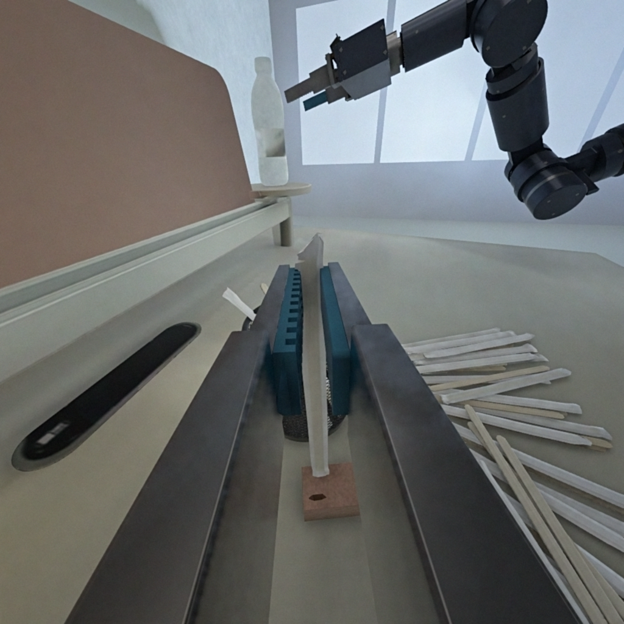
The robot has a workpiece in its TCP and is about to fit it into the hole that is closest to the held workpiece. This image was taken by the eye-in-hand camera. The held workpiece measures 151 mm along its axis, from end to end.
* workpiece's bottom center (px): (320, 474)
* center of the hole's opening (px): (317, 497)
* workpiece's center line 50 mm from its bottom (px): (318, 428)
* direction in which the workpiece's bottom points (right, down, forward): [0.04, 0.84, 0.54]
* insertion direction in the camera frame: [0.03, 0.85, 0.53]
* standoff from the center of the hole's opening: 17.4 mm
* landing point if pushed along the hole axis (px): (321, 487)
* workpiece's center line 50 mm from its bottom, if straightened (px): (319, 427)
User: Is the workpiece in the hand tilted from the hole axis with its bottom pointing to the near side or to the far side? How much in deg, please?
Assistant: far side, 0.3 degrees
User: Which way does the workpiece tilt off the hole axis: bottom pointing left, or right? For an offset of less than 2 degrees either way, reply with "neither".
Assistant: neither
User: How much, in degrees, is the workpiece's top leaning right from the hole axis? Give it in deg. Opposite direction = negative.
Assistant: -0.9
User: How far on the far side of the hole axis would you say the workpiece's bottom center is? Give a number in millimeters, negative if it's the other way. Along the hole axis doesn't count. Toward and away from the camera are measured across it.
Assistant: +5.4
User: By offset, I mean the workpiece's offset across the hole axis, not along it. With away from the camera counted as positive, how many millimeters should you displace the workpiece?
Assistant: -5.4 mm
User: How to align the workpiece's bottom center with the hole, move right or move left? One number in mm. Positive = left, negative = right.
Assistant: +2.5
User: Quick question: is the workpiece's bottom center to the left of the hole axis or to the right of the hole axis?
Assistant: right
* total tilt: 0.9 degrees
